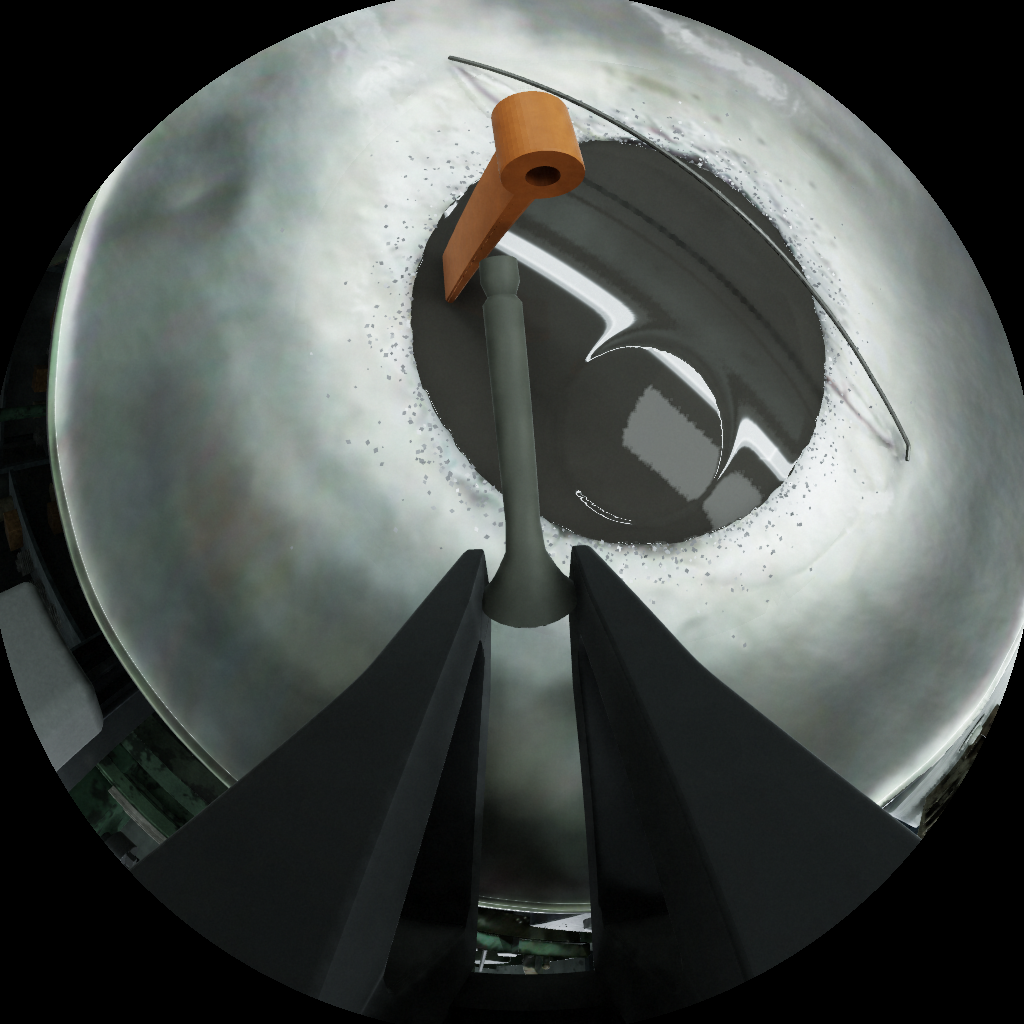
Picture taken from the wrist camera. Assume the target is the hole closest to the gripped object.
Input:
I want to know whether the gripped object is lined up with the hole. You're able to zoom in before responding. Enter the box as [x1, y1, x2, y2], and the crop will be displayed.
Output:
[250, 90, 740, 580]
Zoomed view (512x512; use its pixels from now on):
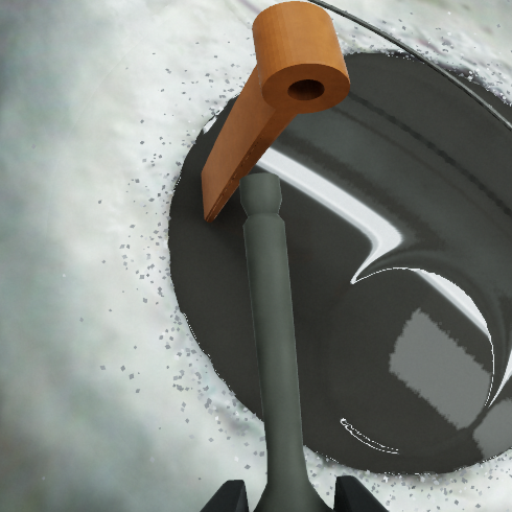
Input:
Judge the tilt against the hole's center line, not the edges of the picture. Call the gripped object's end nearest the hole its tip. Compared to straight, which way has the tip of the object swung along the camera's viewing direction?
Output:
Toward the camera
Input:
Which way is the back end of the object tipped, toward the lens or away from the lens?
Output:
Away from the lens
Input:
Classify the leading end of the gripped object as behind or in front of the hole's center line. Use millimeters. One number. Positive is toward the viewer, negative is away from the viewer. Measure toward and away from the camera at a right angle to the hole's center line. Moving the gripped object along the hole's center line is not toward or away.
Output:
9.9
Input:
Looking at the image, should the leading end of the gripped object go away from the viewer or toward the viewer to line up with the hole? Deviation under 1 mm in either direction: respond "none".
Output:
Away
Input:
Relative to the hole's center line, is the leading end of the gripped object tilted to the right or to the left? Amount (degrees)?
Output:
1° right
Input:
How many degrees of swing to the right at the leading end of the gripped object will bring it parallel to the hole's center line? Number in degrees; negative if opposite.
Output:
-1
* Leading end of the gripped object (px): (259, 178)
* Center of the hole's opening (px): (306, 90)
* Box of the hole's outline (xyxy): [287, 79, 324, 100]
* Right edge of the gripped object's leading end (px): (279, 176)
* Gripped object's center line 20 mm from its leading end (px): (274, 334)
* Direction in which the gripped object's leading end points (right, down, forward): [-0.09, -0.92, -0.38]
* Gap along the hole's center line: 22.2 mm
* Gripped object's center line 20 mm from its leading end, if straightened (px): (276, 334)
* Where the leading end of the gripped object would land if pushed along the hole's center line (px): (244, 59)
